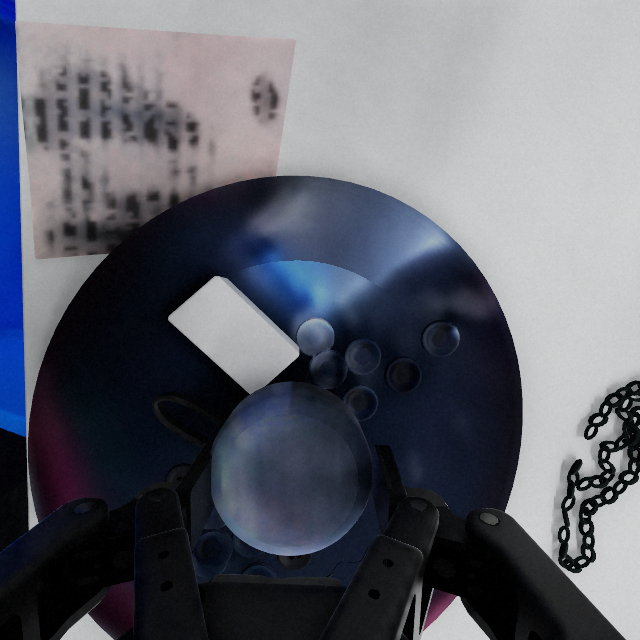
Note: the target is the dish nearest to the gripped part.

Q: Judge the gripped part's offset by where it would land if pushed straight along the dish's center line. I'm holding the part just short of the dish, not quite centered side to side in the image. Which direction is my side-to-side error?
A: Rightward.
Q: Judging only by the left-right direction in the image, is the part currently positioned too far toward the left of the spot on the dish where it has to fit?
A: No
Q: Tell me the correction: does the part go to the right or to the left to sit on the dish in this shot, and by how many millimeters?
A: To the left, 2.2 millimeters
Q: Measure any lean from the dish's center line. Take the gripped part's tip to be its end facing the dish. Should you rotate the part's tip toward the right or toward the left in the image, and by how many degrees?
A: Toward the left, 4°
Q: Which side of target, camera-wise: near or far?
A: Near.
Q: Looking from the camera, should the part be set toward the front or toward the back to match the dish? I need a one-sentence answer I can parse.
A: It should be set toward the back.
